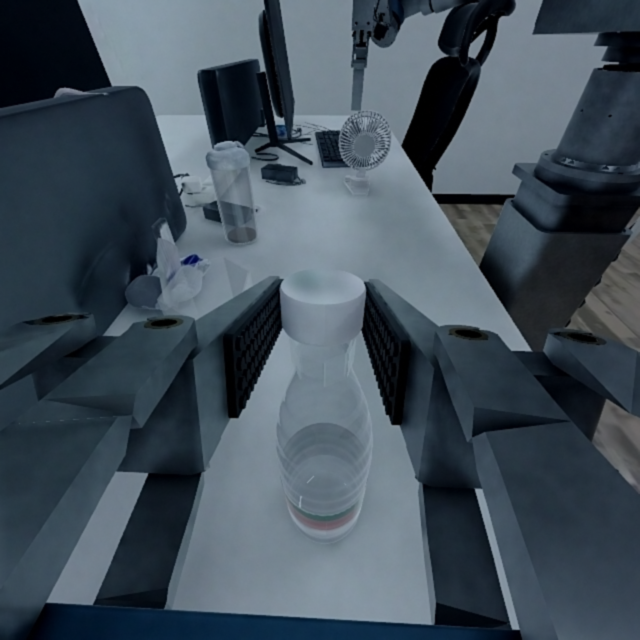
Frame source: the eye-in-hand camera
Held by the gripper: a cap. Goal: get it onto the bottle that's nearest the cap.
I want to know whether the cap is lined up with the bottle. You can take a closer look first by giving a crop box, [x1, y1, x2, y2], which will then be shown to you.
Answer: [250, 220, 410, 380]
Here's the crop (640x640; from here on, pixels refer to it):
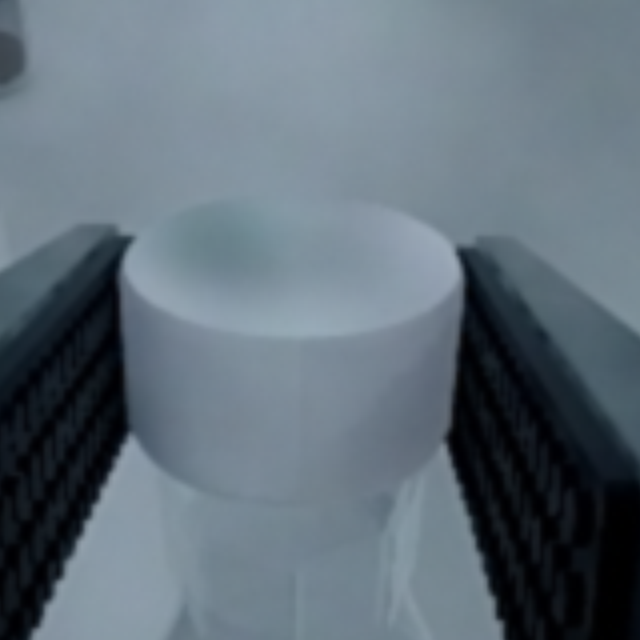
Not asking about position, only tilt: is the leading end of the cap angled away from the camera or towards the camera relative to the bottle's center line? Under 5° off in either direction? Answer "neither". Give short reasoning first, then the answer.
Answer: Leading end at (288, 420)
10 mm back along its center line: (290, 335)
If it were straight, that would be at (288, 346)
The difference has a component of 12.3 px away from the camera
At about 6.44 px/mm, that's 12.3 / 6.44 = 1.9 mm
Its top leans asin(1.9 / 10) = 11° that way, so its leading end points towards the camera
=> towards
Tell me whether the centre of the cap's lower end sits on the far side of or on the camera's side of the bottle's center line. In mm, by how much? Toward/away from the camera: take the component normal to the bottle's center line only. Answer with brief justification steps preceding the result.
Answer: Leading end at (288, 420), bottle at (289, 470)
Gap along the axis ≈ 4.4 mm
Pushed straight on, it lands at (288, 450)
Its miss has a component of 20.0 px away from the camera
Scale that way ≈ 6.73 px/mm
Offset = 20.0 / 6.73 = 3.0 mm
=> far side, 3.0 mm
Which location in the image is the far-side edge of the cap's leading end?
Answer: (288, 344)
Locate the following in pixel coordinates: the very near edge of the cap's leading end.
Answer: (288, 515)
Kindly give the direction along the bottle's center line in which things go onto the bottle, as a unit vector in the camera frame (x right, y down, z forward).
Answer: [0.00, 0.74, 0.67]
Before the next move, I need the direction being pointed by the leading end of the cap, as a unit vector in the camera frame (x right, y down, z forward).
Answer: [-0.02, 0.86, 0.52]
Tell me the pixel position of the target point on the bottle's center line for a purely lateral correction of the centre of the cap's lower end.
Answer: (290, 440)
